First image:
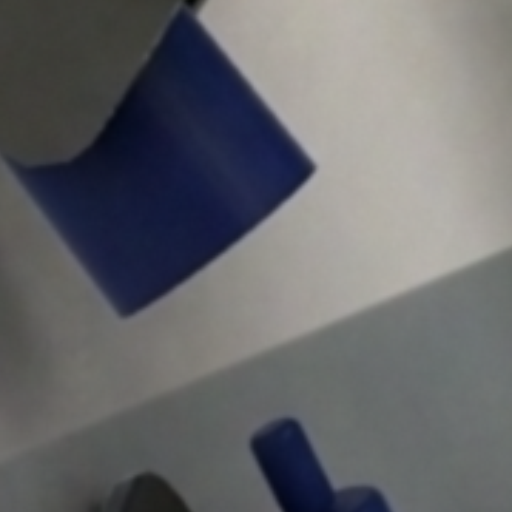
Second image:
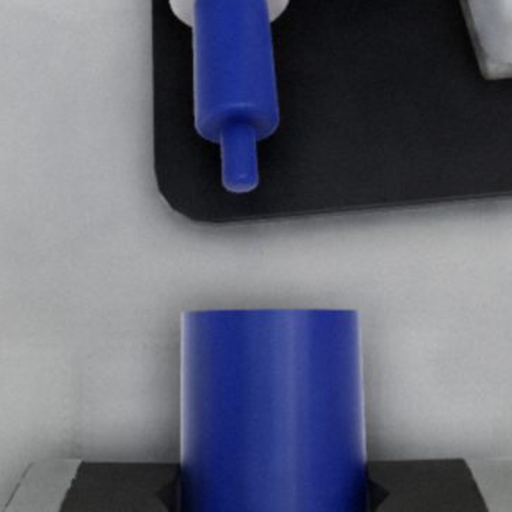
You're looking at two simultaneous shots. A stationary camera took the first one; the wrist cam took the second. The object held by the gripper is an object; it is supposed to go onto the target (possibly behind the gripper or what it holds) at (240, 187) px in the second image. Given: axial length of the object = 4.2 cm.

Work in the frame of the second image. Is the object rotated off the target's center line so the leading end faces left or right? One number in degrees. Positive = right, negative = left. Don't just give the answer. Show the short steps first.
Leading end at x=270, y=312
10 mm back along its center line: x=272, y=420
If it were straight, that would be at x=280, y=419
The difference has a component of 7.7 px left
At about 9.99 px/mm, that's 7.7 / 9.99 = 0.8 mm
Its tail end leans asin(0.8 / 10) = 5° that way, so its leading end points right
So: 5
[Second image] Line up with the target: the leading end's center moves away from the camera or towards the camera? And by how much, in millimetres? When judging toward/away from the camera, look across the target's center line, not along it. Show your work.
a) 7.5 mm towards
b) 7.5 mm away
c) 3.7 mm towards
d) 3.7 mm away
The second image: leading end at x=270, y=312, target at x=240, y=187
The first image: leading end at x=218, y=242, target at x=270, y=426
Let g be the gap along the axis, d the offset away from the second image's camera, and s the offset to the right in the second image
s ≈ 2.2 mm
In the second image it looks 13.0 mm out along the axis: 0.93 g + 0.37 d = 13.0
In the first image it looks 3.0 mm across the axis (right is positive): -0.97 d - 0.26 s = 3.0
Solving: g = 15.4 mm, d = -3.7 mm
So: d
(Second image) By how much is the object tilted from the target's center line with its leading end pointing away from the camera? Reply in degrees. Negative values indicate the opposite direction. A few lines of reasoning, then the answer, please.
If it were straight, the object would be seen about 77° from end-on
It's seen about 88° from end-on
Its tail end leans 88 - 77 = 11° away from the camera, so its leading end points towards the camera
So: -11
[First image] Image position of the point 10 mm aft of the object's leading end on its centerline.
x=136, y=137
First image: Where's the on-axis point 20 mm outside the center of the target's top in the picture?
x=150, y=200
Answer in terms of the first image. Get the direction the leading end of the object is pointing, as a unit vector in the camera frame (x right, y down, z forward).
[0.59, 0.77, 0.21]
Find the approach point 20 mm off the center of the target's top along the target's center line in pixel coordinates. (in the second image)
x=254, y=368
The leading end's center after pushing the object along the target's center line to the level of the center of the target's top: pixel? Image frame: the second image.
x=257, y=174
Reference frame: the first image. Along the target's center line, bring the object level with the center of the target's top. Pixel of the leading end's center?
x=310, y=416
